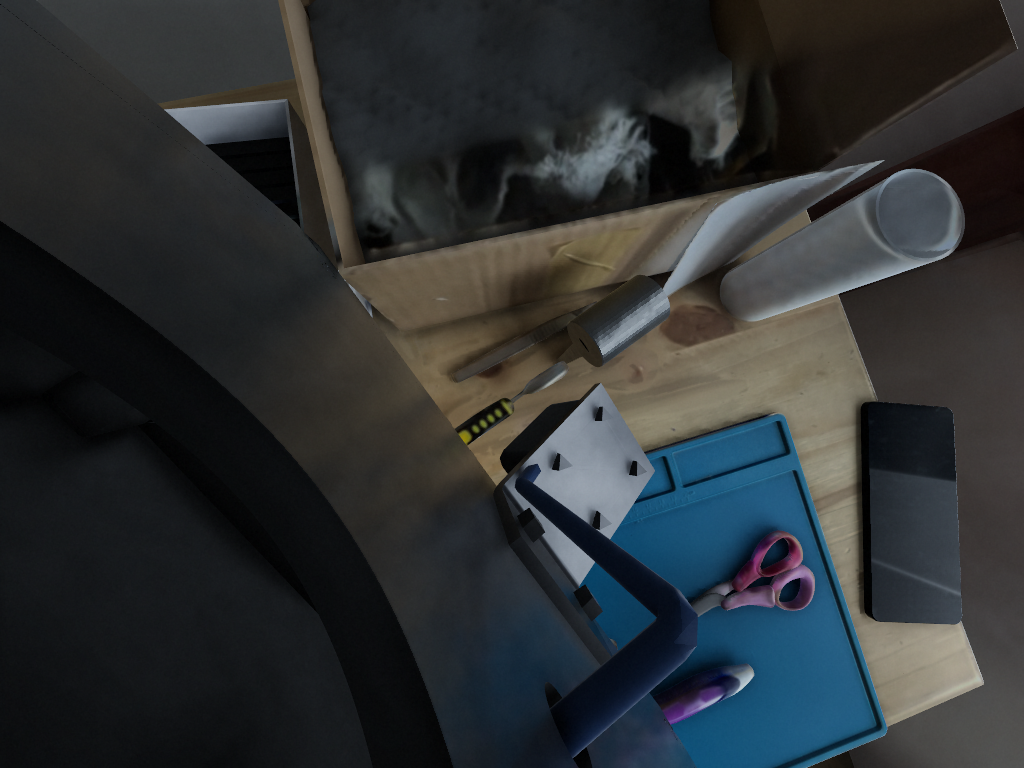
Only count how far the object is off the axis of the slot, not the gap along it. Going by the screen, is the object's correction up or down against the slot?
The correction is up on the screen.
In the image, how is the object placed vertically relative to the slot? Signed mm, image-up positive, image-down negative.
-3.2 mm
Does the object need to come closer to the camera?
No.
